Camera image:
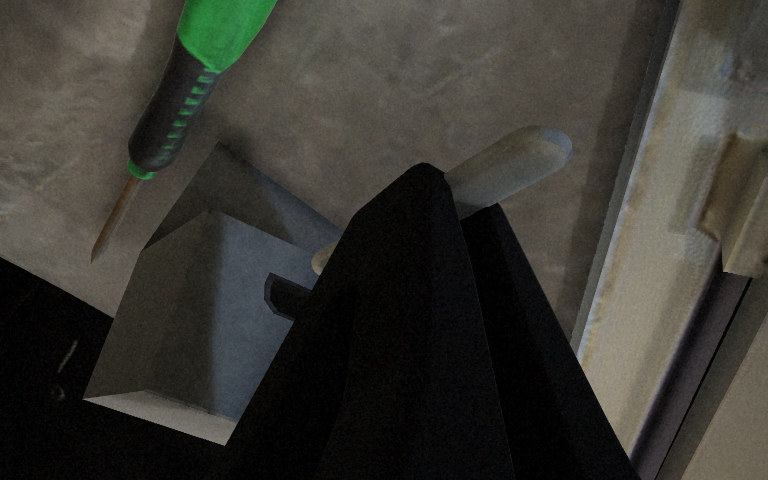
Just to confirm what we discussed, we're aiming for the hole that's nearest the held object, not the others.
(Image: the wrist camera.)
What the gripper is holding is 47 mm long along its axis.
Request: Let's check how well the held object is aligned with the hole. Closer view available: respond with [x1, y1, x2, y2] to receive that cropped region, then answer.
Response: [240, 190, 380, 330]
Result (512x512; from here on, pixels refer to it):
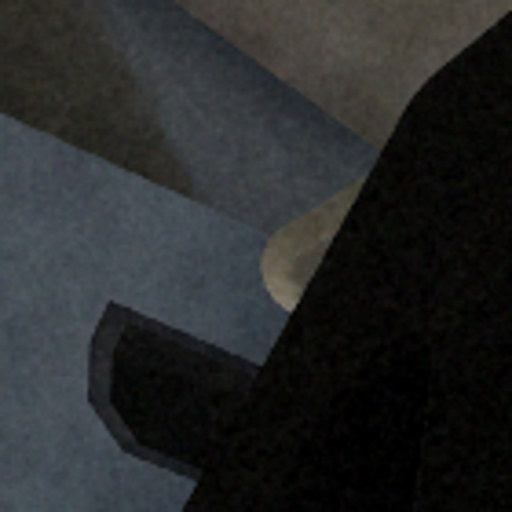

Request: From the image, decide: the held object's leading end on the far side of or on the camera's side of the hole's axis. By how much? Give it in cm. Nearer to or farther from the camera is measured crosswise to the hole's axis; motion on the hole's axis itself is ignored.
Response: 0.0 cm

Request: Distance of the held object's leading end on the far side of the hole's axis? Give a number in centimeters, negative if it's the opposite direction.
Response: 0.0

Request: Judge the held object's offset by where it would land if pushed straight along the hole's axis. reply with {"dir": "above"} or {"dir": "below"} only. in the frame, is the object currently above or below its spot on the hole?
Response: {"dir": "above"}

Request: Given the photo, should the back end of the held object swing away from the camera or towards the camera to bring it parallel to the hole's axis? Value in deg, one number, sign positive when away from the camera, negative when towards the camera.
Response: -3.7

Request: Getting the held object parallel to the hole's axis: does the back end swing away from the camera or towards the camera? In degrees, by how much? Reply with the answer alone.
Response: 3.7 degrees towards

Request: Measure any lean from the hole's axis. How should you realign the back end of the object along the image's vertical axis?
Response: Tilt it down

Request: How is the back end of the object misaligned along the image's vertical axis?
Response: Tilted up

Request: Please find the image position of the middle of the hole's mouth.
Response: (203, 412)

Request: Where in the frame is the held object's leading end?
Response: (302, 309)

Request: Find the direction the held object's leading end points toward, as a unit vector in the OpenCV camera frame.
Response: [-0.53, 0.30, 0.79]

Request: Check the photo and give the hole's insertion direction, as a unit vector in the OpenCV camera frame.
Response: [-0.52, 0.19, 0.84]

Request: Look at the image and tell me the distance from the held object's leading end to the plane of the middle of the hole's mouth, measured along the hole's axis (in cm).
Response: 1.1

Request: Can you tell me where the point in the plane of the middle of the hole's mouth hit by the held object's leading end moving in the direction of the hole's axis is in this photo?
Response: (183, 349)
